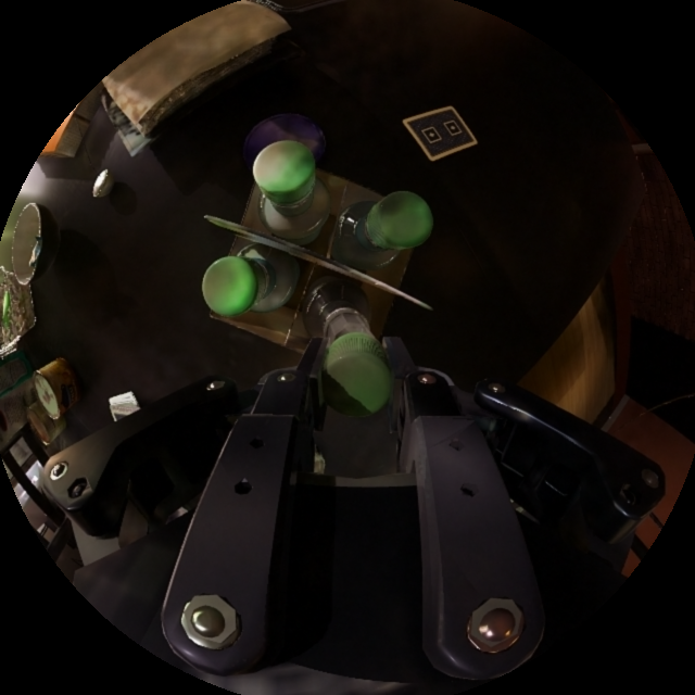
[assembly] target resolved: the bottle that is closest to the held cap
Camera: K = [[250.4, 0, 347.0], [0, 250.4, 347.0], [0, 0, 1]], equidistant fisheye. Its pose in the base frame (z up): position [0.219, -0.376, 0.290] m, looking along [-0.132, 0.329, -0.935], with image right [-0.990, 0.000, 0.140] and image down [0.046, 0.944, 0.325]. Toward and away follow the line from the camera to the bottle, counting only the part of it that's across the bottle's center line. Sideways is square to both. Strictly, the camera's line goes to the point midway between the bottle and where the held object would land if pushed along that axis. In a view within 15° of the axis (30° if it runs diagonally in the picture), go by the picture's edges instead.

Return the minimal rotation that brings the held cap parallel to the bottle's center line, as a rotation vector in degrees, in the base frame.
[1, -10, 0]
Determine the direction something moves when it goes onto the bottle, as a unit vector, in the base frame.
[0.00, 0.00, -1.00]
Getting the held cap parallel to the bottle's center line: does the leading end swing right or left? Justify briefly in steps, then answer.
Leading end at [356, 361]
20 mm back along its center line: [356, 384]
If it were straight, that would be at [366, 383]
The difference has a component of 9.6 px left
At about 2.95 px/mm, that's 9.6 / 2.95 = 3.3 mm
Its tail end leans asin(3.3 / 20) = 9° that way, so its leading end points right
Answer: Left
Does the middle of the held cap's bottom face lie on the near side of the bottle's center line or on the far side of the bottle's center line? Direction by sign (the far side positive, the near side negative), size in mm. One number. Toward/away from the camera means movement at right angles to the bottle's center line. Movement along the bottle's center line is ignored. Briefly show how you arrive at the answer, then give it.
Leading end at [356, 361], bottle at [352, 344]
Gap along the axis ≈ 8.8 mm
Pushed straight on, it lands at [353, 353]
Its miss has a component of 8.3 px to the far side
Scale that way ≈ 2.11 px/mm
Offset = 8.3 / 2.11 = 3.9 mm
Answer: 3.9
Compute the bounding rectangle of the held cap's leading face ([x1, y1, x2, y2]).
[326, 332, 386, 387]
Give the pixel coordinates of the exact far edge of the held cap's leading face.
[368, 385]
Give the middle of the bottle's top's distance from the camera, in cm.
11.0 cm
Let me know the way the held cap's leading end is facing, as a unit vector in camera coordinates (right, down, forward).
[0.03, -0.34, 0.94]
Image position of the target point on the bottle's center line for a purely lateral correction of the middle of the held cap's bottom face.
[356, 351]
